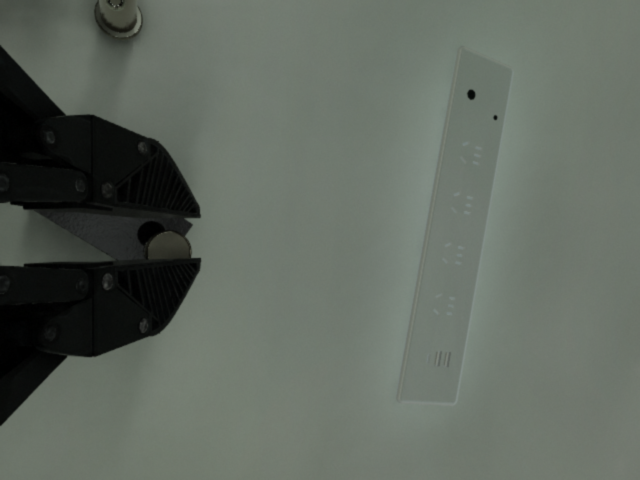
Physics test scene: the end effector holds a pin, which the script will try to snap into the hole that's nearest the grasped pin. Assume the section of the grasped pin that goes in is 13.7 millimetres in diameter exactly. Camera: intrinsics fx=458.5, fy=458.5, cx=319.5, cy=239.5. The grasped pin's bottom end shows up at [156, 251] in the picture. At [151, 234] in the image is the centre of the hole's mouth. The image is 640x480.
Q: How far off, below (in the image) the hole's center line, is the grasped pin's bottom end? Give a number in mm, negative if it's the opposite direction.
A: 9
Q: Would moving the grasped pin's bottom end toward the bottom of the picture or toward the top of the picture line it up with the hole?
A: Up
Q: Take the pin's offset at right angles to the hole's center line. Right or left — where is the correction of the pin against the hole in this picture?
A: Left
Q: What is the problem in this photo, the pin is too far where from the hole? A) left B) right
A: B
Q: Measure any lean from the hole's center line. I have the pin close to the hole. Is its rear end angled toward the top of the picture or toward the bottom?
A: Top
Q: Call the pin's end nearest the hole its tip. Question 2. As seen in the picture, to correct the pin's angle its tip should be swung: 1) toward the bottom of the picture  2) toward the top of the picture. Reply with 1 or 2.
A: 2
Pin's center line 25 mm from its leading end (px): [160, 251]
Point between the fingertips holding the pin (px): [173, 251]
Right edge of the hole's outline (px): [166, 234]
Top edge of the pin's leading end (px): [156, 238]
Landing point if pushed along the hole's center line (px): [156, 250]
